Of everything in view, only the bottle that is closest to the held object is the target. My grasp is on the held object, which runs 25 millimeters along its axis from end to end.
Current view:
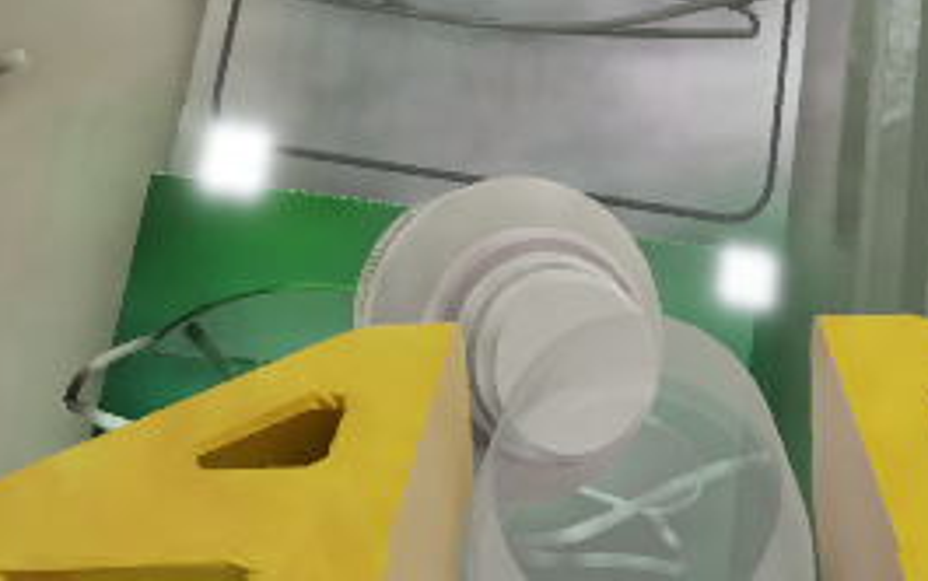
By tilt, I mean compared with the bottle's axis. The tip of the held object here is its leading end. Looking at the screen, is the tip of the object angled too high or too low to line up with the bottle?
Too high
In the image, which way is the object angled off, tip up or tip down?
Tip up
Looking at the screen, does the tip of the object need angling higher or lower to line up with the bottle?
Lower
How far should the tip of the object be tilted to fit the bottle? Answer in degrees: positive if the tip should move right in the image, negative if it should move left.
-8°
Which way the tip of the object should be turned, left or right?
It should be turned to the left.
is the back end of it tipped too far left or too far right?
left
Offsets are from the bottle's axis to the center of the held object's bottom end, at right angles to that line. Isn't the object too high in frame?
No
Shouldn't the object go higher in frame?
Yes
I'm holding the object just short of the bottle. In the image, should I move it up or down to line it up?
up
